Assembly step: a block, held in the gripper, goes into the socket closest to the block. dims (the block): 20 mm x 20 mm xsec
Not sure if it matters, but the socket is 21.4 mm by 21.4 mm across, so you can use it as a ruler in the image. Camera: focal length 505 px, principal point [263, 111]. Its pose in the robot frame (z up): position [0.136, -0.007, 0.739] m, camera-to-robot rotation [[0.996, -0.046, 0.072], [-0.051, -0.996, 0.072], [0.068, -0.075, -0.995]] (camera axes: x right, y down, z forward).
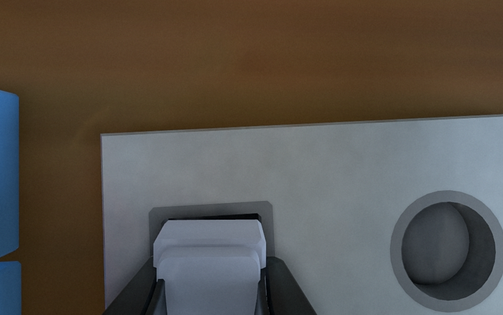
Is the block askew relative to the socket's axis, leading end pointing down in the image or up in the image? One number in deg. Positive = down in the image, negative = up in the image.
-4.8
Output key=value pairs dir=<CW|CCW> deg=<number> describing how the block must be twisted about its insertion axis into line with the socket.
dir=CCW deg=3.1
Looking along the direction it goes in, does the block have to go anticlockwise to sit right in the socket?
Yes
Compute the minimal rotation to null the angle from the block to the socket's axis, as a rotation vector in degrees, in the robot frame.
[-5, 0, 0]
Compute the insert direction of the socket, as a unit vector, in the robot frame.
[0.00, 0.00, -1.00]
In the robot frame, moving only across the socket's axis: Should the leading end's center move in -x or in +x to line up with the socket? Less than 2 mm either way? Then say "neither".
neither
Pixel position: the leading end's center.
[212, 267]
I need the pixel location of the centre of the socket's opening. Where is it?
[213, 266]
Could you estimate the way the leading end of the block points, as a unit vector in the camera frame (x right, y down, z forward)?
[-0.07, -0.01, 1.00]
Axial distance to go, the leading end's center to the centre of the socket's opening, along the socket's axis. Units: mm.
Hard to tell when looking along the axis: about 0 to 7 mm. A look from the side would help.
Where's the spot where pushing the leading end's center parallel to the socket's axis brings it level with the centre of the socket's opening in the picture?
[213, 265]
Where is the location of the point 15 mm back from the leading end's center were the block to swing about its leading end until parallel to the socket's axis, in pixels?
[209, 286]
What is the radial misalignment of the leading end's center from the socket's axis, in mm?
0.3
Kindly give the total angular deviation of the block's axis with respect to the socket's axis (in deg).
4.8
